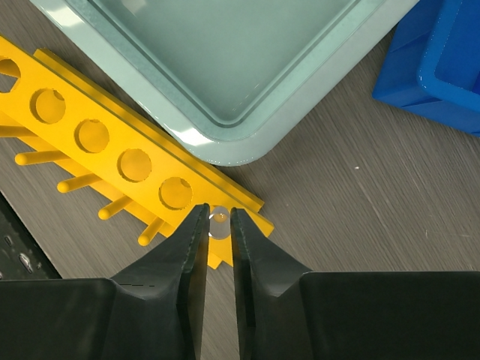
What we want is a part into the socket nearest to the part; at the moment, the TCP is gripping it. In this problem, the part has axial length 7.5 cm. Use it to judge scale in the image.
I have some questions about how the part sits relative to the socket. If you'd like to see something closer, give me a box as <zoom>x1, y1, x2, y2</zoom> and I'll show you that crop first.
<zoom>160, 160, 260, 260</zoom>
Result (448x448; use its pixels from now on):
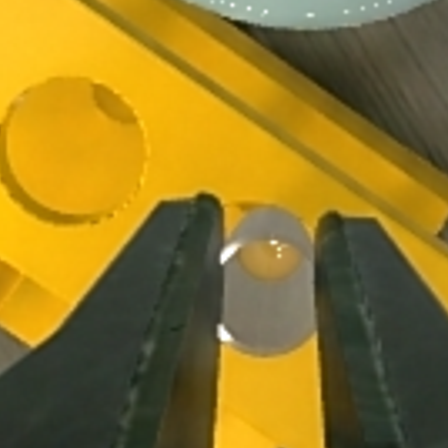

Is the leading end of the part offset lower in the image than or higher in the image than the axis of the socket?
higher

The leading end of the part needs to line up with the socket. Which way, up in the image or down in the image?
down

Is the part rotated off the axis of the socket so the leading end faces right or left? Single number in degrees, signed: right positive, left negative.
-1

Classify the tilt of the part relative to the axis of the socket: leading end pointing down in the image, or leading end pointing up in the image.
down

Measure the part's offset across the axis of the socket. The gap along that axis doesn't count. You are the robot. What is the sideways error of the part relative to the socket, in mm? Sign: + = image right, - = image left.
+3.1 mm

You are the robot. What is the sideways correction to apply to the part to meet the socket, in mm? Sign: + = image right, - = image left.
-3.1 mm
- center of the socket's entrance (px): (250, 274)
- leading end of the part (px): (270, 244)
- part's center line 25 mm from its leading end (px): (269, 257)
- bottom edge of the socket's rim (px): (250, 346)
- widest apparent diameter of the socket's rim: 147 px
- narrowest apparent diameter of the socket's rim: 142 px
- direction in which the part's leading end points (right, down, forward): [-0.05, 0.04, 1.00]

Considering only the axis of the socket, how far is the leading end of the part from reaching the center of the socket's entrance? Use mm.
Unclear from nearly end-on: roughly 0 to 17 mm. A look from the side would help.
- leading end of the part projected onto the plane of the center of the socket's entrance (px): (271, 239)
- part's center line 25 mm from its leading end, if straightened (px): (267, 289)
